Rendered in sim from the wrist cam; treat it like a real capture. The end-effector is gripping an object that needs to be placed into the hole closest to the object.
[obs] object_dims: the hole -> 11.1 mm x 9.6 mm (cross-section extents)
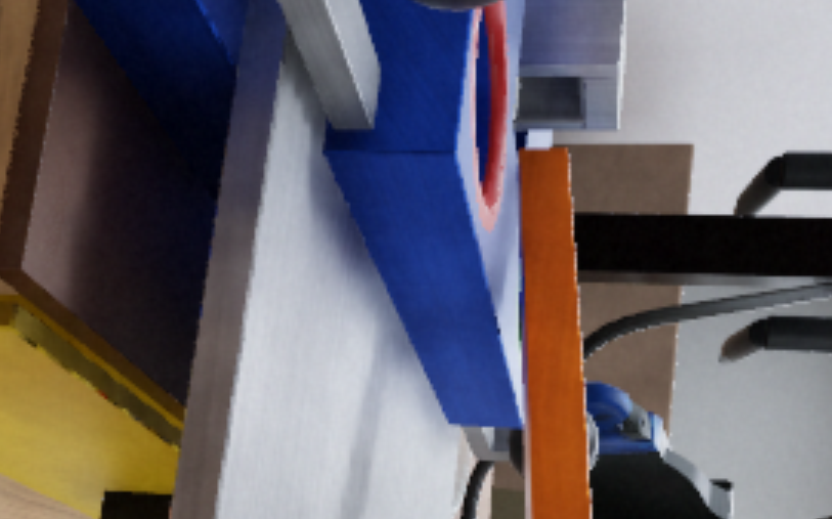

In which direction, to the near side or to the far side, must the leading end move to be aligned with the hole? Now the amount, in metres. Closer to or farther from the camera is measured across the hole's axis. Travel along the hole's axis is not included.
0.0017 m to the far side
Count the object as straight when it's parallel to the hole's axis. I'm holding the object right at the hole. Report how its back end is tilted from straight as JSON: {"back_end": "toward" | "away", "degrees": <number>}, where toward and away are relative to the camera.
{"back_end": "toward", "degrees": 9}
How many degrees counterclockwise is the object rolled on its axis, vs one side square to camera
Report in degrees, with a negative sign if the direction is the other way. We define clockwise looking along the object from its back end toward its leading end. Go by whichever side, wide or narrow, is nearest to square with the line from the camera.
-6
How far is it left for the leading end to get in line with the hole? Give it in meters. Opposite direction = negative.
0.0003
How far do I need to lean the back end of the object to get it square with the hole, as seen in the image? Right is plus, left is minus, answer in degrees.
-6°
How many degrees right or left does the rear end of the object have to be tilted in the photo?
6° left.
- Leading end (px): (542, 158)
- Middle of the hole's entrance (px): (546, 99)
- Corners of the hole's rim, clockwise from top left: (509, 78), (579, 78), (581, 119), (515, 119)
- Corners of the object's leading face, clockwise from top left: (518, 146), (568, 145), (565, 169), (516, 169)
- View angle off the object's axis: 47°
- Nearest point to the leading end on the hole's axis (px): (539, 164)
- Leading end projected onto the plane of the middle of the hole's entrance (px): (548, 92)
